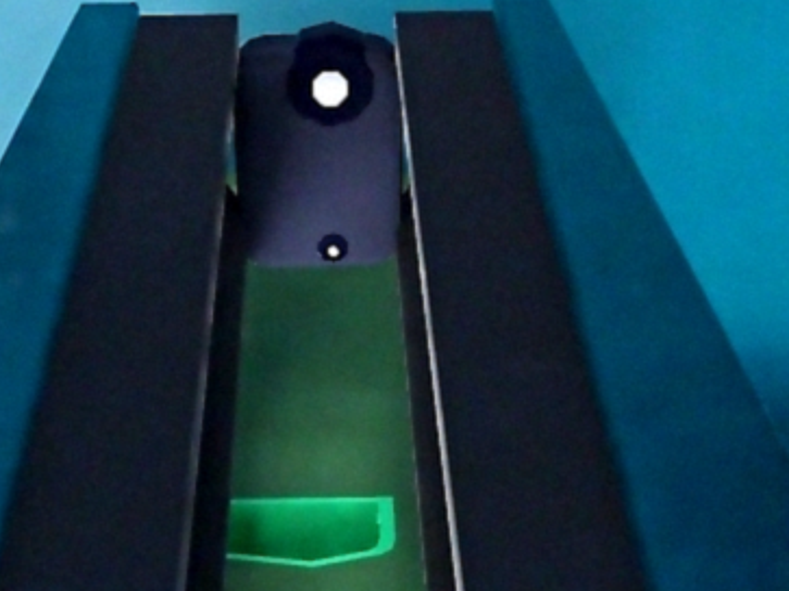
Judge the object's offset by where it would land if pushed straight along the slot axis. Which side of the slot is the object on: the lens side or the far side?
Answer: the far side
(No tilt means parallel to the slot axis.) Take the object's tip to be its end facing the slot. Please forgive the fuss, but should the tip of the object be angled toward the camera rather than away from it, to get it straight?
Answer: No
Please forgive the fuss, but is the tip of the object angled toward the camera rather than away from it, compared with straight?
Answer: Yes
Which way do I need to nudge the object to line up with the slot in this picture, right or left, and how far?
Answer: Left, 2.0 mm
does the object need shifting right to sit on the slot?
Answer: no
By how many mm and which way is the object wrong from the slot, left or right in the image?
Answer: 2.0 mm right
